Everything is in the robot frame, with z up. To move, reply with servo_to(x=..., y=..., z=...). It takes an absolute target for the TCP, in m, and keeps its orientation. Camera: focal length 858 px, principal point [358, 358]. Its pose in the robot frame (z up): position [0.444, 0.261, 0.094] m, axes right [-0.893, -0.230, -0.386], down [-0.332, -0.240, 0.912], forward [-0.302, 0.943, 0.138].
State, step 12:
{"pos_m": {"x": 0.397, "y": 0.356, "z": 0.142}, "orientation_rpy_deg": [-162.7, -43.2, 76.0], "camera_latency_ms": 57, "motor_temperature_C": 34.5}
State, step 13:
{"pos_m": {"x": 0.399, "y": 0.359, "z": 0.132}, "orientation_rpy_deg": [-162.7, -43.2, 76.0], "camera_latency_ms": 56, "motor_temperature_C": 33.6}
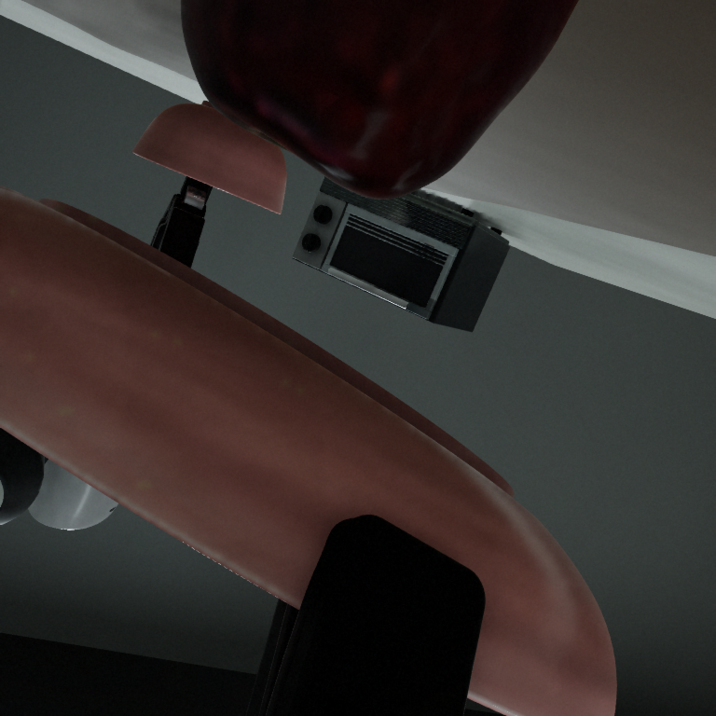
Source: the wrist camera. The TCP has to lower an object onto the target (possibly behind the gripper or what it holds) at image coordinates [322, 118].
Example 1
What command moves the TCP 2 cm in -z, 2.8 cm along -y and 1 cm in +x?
servo_to(x=0.409, y=0.331, z=0.112)
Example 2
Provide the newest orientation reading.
[-162.7, -43.2, 76.0]
